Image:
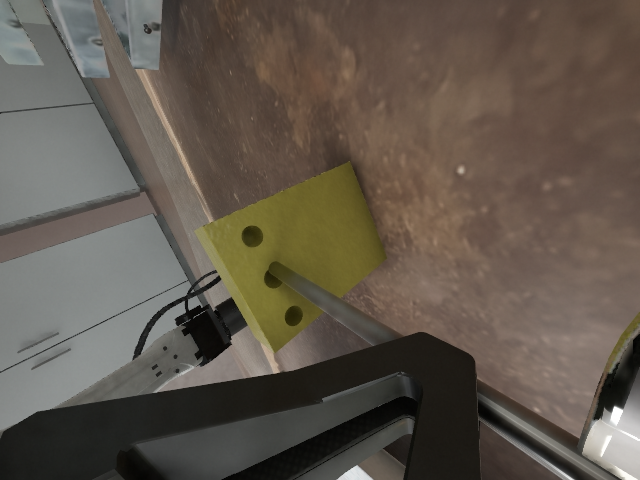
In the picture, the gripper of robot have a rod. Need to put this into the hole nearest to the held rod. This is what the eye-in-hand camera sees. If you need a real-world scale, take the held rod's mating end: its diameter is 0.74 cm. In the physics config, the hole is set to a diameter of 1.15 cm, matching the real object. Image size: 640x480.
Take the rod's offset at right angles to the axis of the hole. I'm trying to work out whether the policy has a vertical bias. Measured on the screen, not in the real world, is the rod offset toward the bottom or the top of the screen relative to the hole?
Top

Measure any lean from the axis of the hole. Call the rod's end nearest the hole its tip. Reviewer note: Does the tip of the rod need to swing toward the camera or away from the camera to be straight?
The tip needs to swing 6° away from the camera.

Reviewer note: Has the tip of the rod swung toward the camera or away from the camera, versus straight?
The tip has swung 6° toward the camera.

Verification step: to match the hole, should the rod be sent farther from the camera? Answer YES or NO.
YES

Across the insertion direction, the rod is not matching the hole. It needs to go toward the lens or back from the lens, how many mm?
Back from the lens, 2 mm.

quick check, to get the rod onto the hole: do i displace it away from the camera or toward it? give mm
away from the camera, 2 mm

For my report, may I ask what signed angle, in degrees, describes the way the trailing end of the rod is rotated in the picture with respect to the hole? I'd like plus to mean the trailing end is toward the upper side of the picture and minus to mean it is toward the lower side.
-13°
